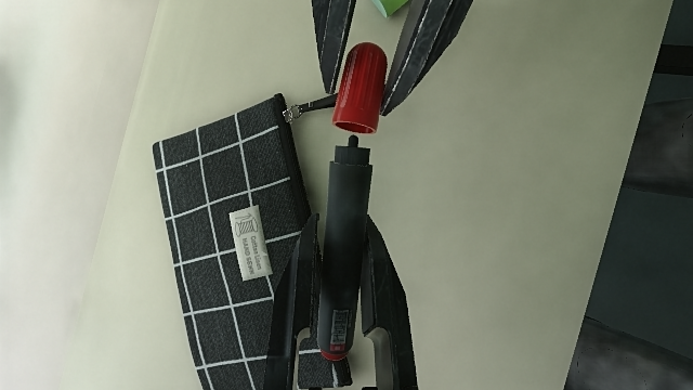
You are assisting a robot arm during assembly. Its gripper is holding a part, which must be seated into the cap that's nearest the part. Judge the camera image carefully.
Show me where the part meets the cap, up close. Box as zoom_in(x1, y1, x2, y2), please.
zoom_in(280, 90, 460, 270)
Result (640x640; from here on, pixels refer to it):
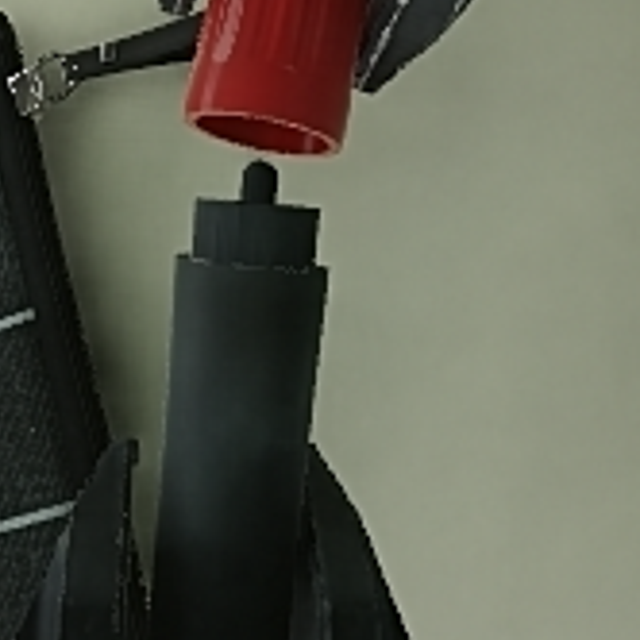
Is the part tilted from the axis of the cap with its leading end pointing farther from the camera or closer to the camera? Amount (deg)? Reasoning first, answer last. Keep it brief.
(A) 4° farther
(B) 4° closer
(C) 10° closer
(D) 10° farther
If it were straight, the part would be seen about 79° from end-on
It's seen about 89° from end-on
Its back end leans 89 - 79 = 10° farther from the camera, so its leading end points closer to the camera
Answer: C
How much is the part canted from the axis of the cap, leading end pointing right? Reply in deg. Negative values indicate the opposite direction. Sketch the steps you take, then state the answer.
Leading end at [261, 159]
50 mm back along its center line: [225, 552]
If it were straight, that would be at [181, 566]
The difference has a component of 42.1 px right
At about 8.0 px/mm, that's 42.1 / 8.0 = 5.3 mm
Its back end leans asin(5.3 / 50) = 6° that way, so its leading end points left
Answer: -6
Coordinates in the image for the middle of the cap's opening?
[262, 135]
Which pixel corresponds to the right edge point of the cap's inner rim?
[330, 148]
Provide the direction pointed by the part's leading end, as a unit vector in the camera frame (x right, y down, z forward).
[0.09, -0.98, -0.19]
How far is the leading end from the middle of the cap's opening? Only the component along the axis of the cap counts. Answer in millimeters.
2.8 mm
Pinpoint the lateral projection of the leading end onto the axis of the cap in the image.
[257, 158]
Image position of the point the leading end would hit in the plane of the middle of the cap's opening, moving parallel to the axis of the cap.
[266, 136]
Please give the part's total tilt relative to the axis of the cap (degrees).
12°
